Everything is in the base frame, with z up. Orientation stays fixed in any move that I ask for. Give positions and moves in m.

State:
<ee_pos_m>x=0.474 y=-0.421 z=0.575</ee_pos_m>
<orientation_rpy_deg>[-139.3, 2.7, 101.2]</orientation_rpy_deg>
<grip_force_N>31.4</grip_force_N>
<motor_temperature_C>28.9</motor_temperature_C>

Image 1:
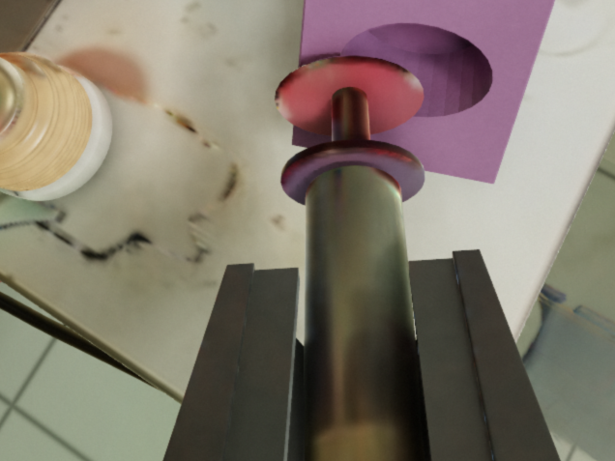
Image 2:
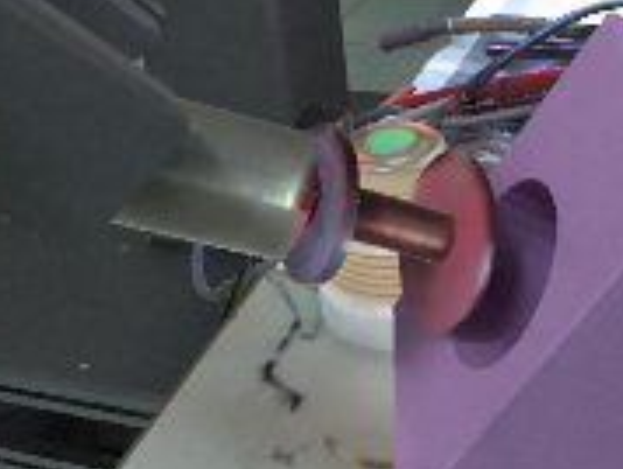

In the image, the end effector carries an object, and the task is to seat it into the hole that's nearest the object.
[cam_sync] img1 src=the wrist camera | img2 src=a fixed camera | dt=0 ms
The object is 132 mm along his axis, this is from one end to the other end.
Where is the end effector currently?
x=0.474 y=-0.421 z=0.575
